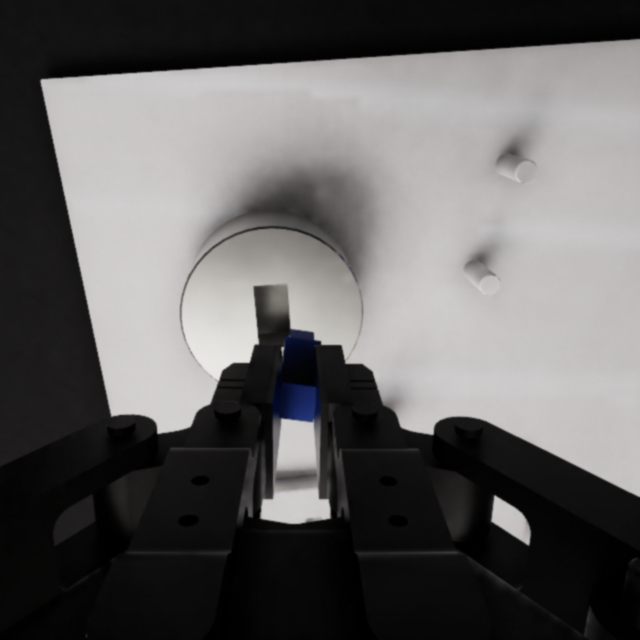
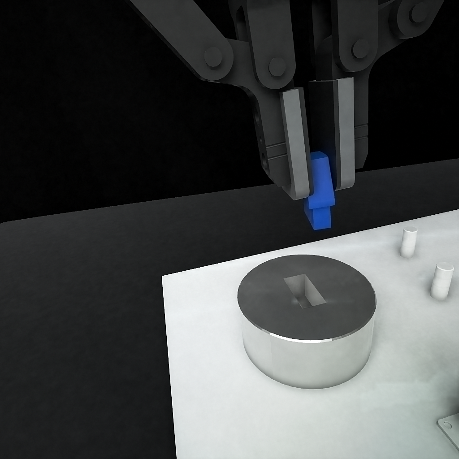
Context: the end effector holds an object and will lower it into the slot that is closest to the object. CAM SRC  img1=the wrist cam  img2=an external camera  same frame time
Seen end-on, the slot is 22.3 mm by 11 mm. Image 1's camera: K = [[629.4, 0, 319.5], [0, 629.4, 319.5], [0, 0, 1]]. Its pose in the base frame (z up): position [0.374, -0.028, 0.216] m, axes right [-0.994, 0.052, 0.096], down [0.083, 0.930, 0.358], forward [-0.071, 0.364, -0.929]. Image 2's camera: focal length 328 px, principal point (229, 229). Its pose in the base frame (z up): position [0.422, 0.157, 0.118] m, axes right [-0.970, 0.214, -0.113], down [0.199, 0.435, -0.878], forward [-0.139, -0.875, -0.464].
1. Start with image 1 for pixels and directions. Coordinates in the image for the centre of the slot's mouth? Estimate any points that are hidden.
(273, 316)
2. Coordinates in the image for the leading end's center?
(297, 360)
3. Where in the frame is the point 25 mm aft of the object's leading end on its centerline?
(297, 400)
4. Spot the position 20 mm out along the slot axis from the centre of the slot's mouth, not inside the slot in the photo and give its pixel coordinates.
(274, 340)
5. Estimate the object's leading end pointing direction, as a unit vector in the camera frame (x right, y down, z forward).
[-0.04, -0.33, 0.94]
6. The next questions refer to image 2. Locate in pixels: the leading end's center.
(316, 218)
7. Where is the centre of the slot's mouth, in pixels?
(303, 289)
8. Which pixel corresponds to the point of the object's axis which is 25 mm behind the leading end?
(312, 158)
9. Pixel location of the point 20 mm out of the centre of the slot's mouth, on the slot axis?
(303, 252)
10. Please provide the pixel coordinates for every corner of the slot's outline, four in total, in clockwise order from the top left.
(283, 278), (304, 273), (326, 302), (302, 308)
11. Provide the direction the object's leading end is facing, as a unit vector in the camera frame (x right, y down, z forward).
[0.18, 0.88, 0.44]
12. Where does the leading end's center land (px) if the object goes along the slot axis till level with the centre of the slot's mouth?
(316, 287)
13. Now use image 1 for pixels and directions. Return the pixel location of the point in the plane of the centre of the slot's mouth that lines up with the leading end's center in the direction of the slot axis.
(290, 316)
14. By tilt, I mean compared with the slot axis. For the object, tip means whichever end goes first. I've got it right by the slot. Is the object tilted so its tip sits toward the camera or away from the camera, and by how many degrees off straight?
Tip away from the camera, 2°
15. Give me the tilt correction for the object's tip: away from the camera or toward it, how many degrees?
Toward the camera, 2°
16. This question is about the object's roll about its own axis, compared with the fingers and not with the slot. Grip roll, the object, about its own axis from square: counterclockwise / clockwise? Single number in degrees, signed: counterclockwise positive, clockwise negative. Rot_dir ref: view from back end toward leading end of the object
-8
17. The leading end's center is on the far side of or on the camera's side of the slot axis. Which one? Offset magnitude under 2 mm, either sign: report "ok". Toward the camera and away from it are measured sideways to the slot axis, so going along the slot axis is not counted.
ok
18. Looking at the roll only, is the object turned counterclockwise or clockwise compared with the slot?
clockwise
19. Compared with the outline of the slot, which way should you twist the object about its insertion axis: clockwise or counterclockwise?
Twist it counterclockwise.
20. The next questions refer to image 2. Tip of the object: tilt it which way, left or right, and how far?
4° to the left
